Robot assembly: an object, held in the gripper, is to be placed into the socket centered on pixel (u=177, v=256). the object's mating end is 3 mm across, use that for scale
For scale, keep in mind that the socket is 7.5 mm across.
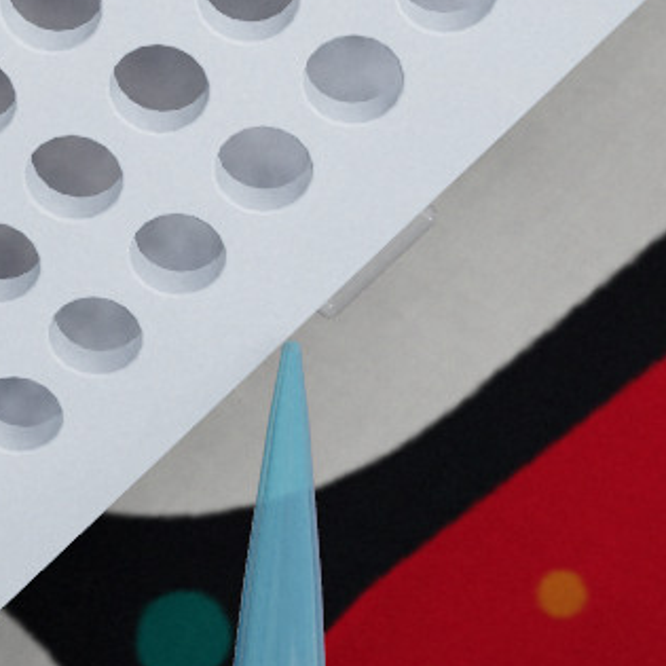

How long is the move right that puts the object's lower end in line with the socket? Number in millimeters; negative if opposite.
-10
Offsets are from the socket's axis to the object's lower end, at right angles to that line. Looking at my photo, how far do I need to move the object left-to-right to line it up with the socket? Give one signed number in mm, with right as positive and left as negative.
-10 mm
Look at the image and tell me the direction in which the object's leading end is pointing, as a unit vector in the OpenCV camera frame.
[0.02, -0.55, 0.83]
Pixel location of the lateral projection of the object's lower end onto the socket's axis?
(173, 279)
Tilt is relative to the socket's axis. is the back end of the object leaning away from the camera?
yes
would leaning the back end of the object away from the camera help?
no
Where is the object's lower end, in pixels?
(291, 347)
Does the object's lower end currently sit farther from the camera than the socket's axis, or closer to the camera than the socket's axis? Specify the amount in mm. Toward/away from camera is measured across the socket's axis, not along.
farther, 6 mm
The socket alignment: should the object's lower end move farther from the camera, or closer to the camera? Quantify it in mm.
closer, 6 mm
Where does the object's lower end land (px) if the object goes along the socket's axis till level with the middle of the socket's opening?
(292, 323)
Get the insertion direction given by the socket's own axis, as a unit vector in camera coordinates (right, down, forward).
[0.02, -0.47, 0.88]
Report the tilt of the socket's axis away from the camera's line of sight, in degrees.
32°
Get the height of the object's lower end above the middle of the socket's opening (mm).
3 mm
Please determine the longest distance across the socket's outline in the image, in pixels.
95 px
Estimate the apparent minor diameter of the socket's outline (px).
80 px
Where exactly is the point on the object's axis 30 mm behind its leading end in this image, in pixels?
(280, 629)
